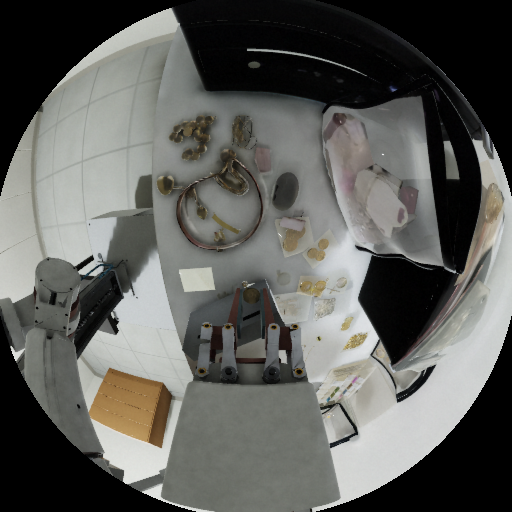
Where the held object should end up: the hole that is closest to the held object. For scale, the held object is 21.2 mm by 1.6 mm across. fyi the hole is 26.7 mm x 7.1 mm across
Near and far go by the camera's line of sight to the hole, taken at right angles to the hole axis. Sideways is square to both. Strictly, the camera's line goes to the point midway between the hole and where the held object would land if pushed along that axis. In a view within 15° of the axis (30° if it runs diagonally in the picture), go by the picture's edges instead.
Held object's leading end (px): (255, 303)
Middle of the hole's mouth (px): (252, 315)
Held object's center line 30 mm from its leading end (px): (244, 282)
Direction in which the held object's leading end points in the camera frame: [0.42, 0.87, 0.26]
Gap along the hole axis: 12 mm
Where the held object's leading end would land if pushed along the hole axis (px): (259, 310)
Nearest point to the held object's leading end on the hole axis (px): (247, 308)
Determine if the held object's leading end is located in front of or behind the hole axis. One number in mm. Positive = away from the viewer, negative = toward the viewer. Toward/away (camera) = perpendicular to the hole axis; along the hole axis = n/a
2
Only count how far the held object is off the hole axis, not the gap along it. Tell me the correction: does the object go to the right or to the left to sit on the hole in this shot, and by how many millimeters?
To the left, 11 millimeters
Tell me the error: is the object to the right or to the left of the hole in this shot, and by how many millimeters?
To the right, 11 millimeters
